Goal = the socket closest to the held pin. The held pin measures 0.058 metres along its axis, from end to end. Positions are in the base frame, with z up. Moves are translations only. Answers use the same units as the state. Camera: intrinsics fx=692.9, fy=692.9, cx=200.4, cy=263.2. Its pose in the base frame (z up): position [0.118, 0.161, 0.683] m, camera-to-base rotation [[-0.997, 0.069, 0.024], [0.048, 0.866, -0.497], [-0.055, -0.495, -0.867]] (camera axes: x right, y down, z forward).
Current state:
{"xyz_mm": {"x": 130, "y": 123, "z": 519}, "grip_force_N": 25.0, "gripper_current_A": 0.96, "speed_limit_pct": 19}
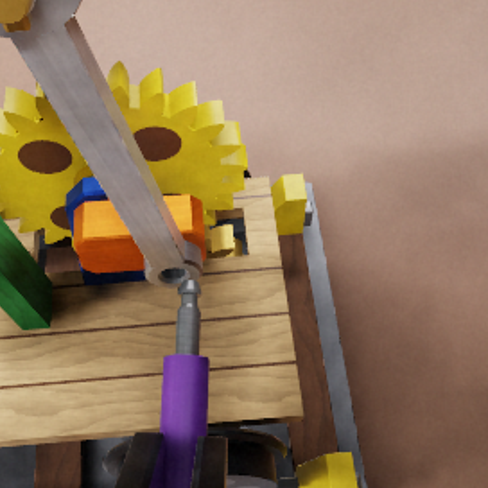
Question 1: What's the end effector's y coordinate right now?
123

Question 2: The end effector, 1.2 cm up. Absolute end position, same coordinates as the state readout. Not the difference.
{"x": 130, "y": 123, "z": 531}
